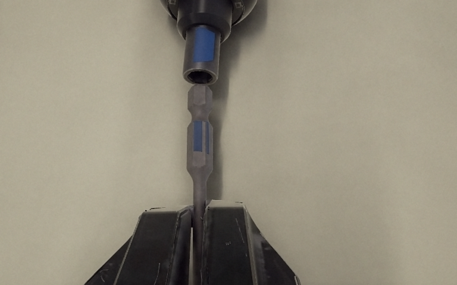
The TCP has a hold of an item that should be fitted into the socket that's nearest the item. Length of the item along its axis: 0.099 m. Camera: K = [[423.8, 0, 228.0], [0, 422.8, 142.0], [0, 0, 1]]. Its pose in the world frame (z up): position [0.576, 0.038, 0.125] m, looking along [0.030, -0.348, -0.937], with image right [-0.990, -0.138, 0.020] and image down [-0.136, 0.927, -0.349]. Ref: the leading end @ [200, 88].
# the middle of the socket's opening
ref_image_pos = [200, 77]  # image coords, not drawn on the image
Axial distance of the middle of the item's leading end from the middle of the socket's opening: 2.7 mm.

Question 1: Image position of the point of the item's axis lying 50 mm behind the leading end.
[199, 264]

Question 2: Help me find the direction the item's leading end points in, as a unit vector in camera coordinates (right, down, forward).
[-0.03, -0.91, 0.42]

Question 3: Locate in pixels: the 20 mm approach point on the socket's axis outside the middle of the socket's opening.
[195, 141]

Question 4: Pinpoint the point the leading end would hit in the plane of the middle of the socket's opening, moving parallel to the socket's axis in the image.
[200, 80]

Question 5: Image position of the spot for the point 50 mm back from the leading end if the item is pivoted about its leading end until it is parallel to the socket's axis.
[186, 265]

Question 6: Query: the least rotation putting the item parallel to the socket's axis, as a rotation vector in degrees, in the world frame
[-4, 0, -4]

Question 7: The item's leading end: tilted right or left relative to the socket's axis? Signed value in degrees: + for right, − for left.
-4

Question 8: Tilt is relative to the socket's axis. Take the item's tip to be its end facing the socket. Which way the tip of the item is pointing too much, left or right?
It points too much to the left.

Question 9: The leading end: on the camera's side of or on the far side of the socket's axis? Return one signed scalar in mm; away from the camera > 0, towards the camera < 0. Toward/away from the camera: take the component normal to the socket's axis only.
2

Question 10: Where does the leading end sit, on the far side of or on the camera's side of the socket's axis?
far side

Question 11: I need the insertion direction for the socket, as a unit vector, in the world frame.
[0.09, -1.00, 0.00]

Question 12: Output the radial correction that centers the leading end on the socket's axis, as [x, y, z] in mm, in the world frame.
[0.1, 0.0, 1.8]

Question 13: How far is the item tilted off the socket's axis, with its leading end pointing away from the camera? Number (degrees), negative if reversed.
5

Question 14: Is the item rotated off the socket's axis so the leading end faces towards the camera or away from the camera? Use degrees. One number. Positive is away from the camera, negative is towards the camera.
5

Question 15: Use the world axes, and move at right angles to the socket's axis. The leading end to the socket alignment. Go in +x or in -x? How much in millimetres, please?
0 mm
